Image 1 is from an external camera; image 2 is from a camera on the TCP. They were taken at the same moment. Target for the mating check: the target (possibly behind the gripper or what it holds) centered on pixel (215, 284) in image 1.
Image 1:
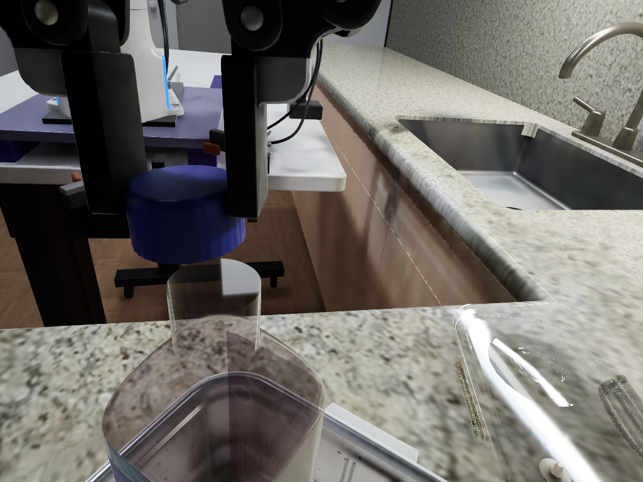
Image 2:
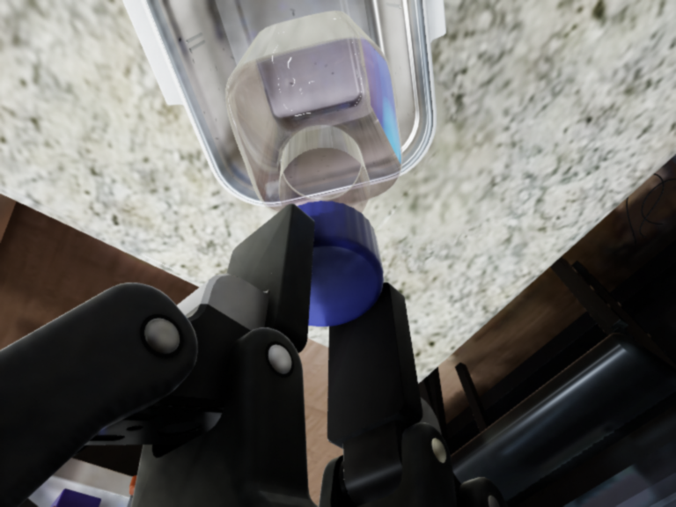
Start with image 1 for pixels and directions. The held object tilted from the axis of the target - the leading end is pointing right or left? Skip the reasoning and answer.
right

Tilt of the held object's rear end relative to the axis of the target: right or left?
left

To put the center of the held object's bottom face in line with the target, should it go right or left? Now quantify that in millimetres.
right, 5.8 mm

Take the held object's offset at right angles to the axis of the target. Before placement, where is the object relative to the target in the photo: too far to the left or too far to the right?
It's too far to the left.

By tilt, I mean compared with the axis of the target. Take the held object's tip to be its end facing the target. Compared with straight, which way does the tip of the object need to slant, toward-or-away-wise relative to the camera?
Away from the camera

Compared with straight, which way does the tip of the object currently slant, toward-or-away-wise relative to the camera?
Toward the camera

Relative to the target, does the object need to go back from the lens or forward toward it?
Forward toward the lens, 12.1 mm.

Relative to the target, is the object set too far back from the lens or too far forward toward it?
Too far back from the lens, 12.1 mm.
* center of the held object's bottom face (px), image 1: (190, 236)
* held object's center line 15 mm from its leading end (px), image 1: (184, 186)
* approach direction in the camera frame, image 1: [-0.10, 0.85, 0.51]
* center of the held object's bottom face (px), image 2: (322, 248)
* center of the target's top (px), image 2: (324, 191)
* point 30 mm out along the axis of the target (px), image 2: (330, 248)
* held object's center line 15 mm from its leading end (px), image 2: (325, 283)
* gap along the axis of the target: 8.6 mm
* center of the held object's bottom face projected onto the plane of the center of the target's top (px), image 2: (321, 233)
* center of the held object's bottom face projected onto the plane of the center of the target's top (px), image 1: (192, 261)
